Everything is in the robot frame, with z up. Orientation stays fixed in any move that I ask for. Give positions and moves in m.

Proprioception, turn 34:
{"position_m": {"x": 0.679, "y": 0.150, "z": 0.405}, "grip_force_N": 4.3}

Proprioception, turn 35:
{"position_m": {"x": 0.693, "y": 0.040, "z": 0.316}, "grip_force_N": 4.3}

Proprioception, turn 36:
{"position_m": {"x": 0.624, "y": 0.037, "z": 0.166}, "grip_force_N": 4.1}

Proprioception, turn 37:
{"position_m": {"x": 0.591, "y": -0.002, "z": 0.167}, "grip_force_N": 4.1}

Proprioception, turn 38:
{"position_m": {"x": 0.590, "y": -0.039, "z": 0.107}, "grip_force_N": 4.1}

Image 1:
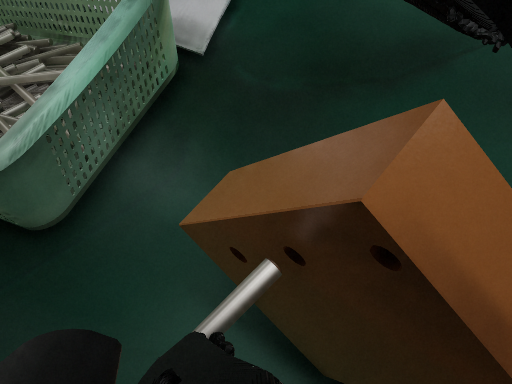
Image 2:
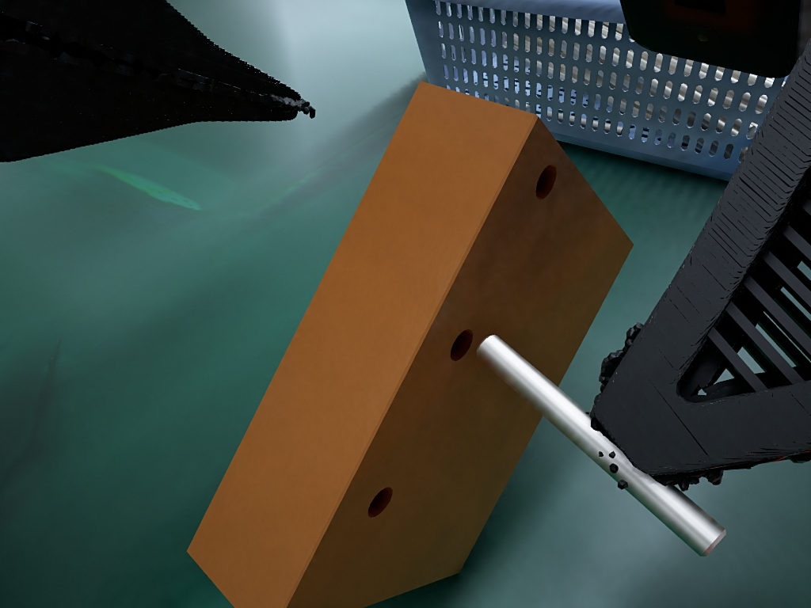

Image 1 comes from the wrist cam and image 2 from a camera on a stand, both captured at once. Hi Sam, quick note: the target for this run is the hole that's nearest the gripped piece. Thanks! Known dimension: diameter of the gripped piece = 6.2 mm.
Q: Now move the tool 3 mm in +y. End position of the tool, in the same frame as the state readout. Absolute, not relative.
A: {"x": 0.590, "y": -0.036, "z": 0.107}
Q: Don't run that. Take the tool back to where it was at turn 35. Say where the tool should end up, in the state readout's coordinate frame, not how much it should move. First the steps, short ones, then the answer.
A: Now at {"x": 0.590, "y": -0.039, "z": 0.107}
Move by {"x": 0.103, "y": 0.079, "z": 0.209}
x: 0.590 + 0.103 = 0.693
y: -0.039 + 0.079 = 0.040
z: 0.107 + 0.209 = 0.316
Answer: {"x": 0.693, "y": 0.040, "z": 0.316}
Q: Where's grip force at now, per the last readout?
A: 4.1 N
